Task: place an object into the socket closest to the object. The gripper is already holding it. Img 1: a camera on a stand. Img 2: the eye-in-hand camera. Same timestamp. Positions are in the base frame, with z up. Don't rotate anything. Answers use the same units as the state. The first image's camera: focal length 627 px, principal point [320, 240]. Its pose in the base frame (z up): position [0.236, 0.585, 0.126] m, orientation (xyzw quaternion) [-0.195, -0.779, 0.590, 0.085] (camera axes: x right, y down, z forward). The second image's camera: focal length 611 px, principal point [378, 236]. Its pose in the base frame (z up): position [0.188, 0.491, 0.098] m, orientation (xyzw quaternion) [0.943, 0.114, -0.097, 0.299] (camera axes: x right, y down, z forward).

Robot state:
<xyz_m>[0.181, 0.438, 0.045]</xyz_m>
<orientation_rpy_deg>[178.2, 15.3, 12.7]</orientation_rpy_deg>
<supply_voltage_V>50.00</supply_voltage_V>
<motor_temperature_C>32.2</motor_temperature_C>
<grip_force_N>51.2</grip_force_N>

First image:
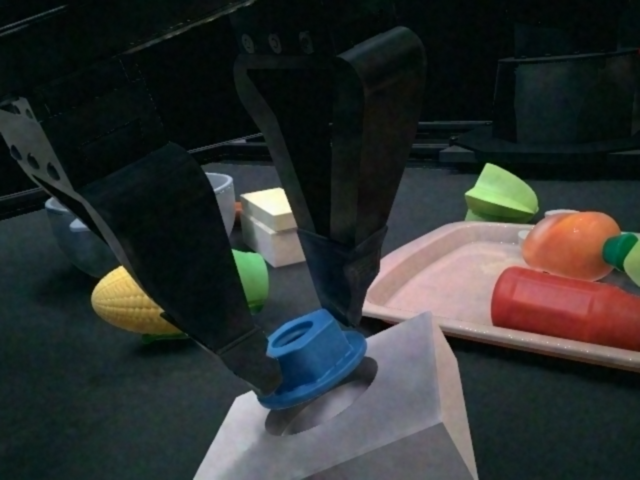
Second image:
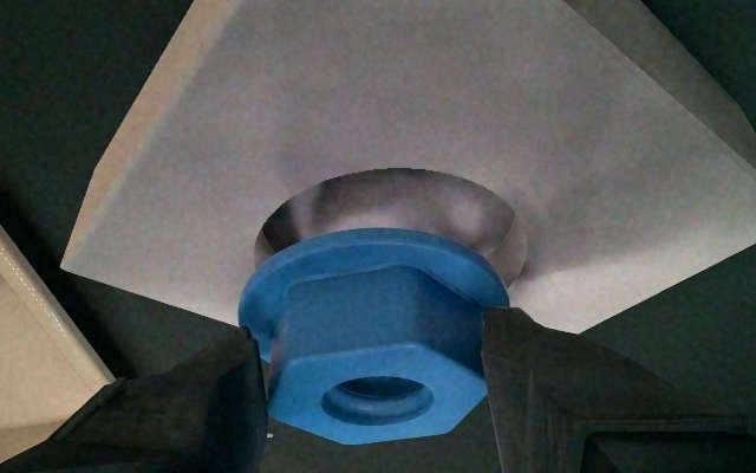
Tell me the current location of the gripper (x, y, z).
[0.181, 0.438, 0.045]
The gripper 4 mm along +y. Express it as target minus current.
[0.000, 0.004, 0.000]
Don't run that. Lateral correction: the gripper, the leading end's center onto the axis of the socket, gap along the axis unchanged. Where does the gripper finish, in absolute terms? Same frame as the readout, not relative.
[0.183, 0.441, 0.045]
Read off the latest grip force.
51.2 N
